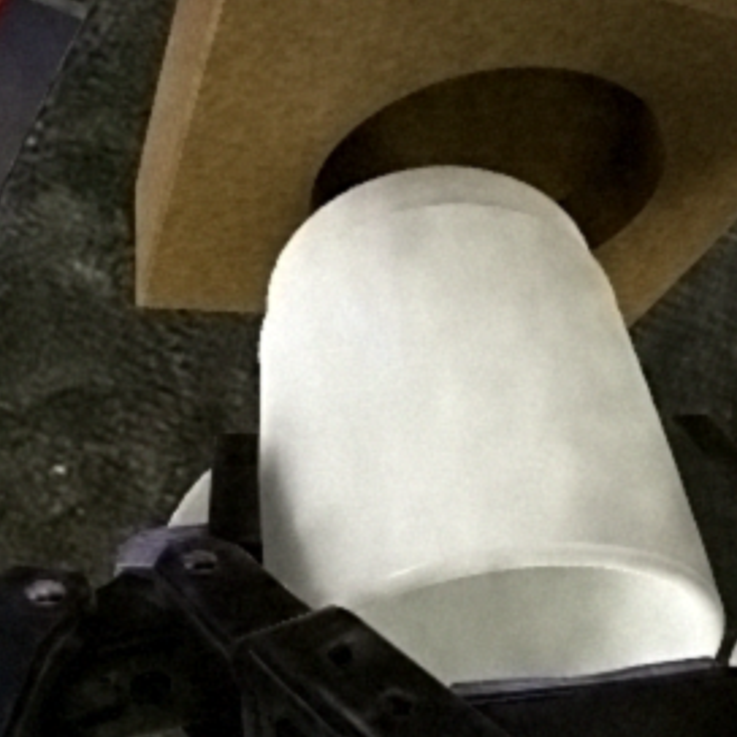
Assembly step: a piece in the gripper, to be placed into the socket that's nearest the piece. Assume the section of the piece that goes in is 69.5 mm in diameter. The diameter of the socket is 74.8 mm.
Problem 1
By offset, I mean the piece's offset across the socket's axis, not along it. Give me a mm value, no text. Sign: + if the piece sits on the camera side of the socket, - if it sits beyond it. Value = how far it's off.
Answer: -7.2

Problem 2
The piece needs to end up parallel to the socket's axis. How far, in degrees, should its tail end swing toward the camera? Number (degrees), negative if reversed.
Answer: -18

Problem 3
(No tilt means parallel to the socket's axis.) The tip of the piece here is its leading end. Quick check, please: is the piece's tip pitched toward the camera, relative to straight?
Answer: No
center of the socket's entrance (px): (491, 193)
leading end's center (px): (431, 298)
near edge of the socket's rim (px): (471, 73)
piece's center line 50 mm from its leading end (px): (466, 493)
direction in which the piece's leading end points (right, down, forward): [-0.06, -0.67, 0.74]
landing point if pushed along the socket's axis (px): (418, 229)
